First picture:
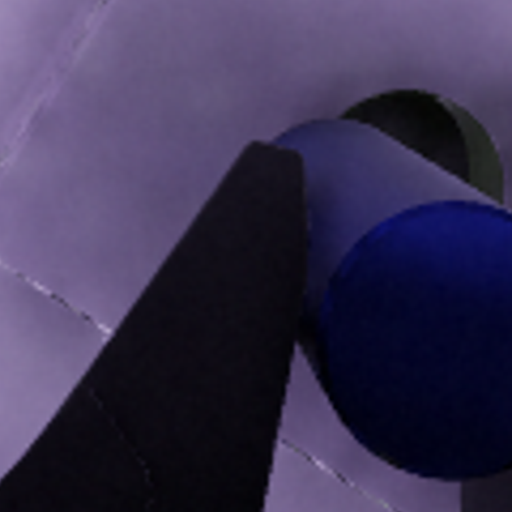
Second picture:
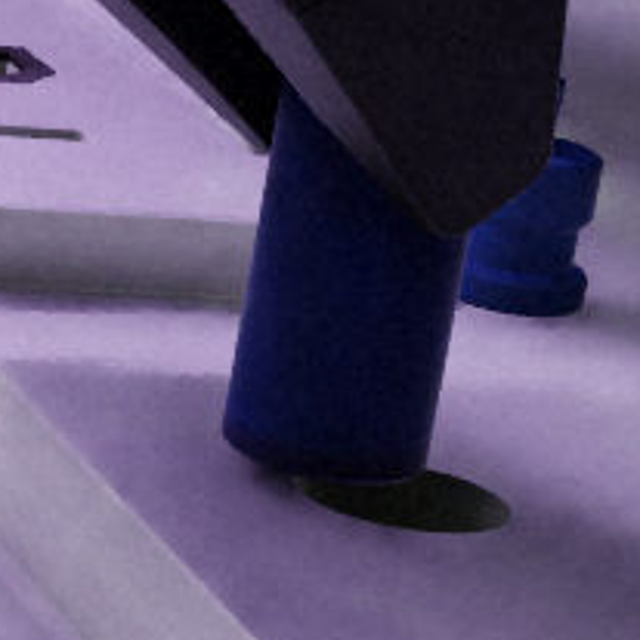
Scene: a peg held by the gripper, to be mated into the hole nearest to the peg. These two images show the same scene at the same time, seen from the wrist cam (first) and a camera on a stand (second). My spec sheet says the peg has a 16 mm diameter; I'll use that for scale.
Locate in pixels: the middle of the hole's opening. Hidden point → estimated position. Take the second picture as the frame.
[402, 494]

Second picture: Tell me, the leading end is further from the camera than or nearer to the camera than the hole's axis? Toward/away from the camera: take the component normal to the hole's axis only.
Further

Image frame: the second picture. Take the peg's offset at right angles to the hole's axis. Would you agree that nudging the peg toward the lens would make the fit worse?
No

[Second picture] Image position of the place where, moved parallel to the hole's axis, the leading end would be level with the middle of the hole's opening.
[319, 471]

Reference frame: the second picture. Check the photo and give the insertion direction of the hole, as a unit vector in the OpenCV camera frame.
[-0.13, 0.95, 0.30]

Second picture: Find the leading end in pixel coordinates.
[322, 452]

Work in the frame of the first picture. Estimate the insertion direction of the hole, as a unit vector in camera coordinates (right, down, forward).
[-0.03, 0.02, 1.00]

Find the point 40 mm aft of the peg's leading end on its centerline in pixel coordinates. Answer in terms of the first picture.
[425, 309]

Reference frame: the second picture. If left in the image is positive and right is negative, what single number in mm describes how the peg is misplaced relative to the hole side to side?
+6.6 mm

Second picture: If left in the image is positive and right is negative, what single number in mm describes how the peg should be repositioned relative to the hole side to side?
-6.6 mm

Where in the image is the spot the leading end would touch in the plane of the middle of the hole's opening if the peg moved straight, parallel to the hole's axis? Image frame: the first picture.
[329, 208]

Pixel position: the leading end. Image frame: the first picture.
[331, 211]

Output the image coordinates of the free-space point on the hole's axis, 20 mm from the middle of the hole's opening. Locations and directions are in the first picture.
[455, 225]

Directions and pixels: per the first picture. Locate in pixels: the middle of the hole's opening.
[407, 188]

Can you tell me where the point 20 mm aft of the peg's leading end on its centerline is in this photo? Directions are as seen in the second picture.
[367, 206]
